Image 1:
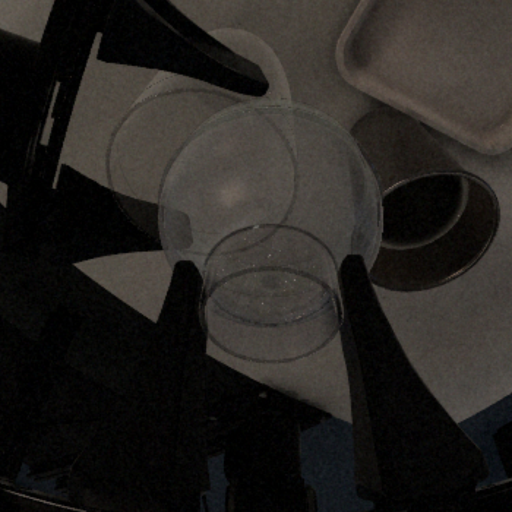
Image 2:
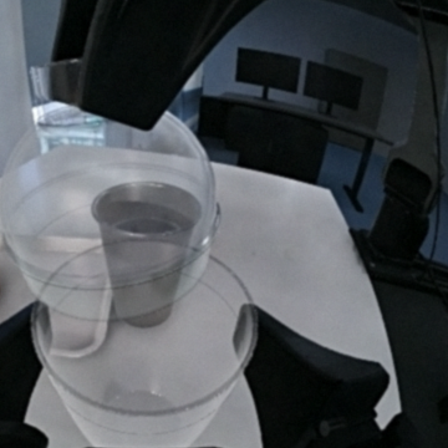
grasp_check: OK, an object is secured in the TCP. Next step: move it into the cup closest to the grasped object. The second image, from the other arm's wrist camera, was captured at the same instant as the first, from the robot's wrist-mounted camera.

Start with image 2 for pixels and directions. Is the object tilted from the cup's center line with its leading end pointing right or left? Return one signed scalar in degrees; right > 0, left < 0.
4
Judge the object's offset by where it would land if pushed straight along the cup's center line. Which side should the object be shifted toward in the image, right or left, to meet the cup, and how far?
Right, 11.8 mm
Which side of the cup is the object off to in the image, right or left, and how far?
Left, 11.8 mm
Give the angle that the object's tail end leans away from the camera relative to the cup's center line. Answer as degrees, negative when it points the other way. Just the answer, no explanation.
-1
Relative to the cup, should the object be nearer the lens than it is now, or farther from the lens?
Nearer
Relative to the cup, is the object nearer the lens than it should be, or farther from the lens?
Farther
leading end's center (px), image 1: (271, 190)
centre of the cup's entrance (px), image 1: (199, 181)
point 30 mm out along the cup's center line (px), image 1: (188, 222)
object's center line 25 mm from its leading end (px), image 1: (270, 222)
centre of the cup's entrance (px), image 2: (145, 305)
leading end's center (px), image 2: (114, 245)
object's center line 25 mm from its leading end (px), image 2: (107, 194)
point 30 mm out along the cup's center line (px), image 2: (147, 239)
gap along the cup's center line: 6.7 mm
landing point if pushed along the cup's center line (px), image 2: (115, 257)
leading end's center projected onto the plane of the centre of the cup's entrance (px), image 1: (271, 181)
